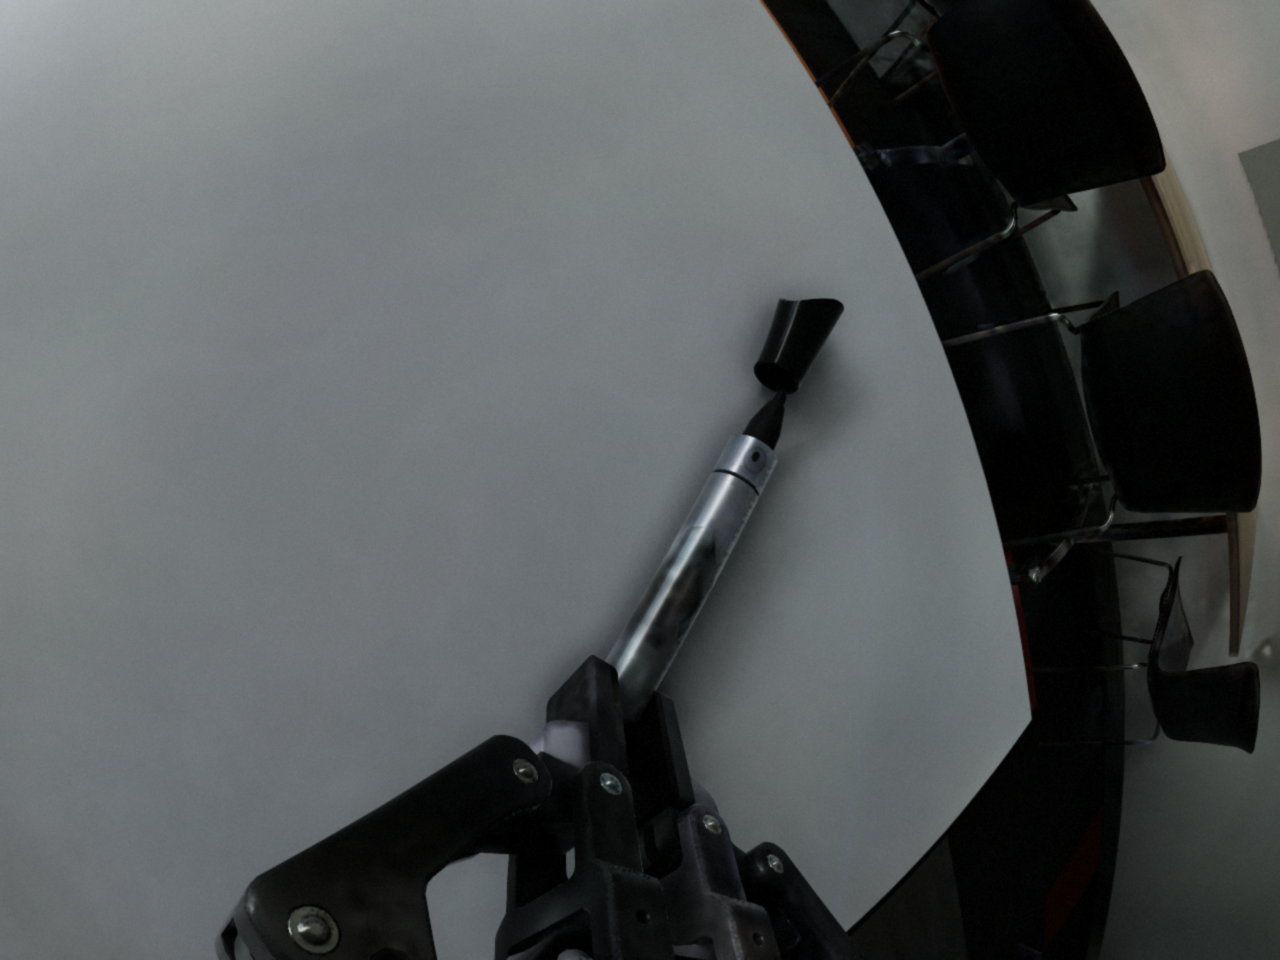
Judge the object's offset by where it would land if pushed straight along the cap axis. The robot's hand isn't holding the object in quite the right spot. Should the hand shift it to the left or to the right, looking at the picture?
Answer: It should shift it to the left.

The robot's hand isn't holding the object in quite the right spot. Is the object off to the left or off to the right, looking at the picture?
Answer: It's off to the right.
